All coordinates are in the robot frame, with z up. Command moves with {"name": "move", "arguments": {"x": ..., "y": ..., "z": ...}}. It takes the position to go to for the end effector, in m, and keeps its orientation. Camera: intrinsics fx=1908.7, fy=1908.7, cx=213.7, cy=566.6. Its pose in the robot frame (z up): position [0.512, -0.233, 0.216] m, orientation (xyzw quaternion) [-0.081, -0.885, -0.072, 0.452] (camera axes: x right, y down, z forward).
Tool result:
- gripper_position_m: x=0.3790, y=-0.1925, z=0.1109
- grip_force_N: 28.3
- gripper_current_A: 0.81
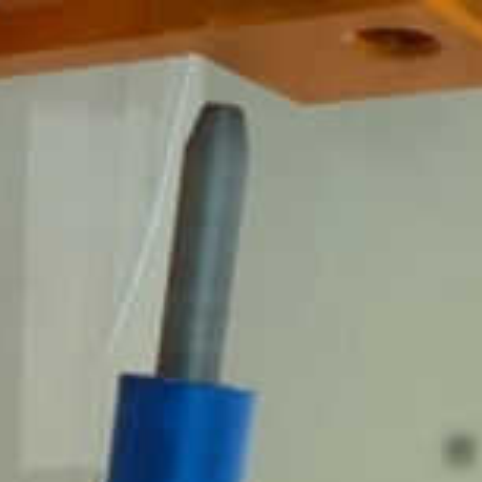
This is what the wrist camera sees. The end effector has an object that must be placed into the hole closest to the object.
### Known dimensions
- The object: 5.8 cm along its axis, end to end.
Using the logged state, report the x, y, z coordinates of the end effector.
x=0.3790, y=-0.1925, z=0.1109
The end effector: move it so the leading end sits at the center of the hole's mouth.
{"name": "move", "arguments": {"x": 0.3802, "y": -0.1960, "z": 0.1292}}
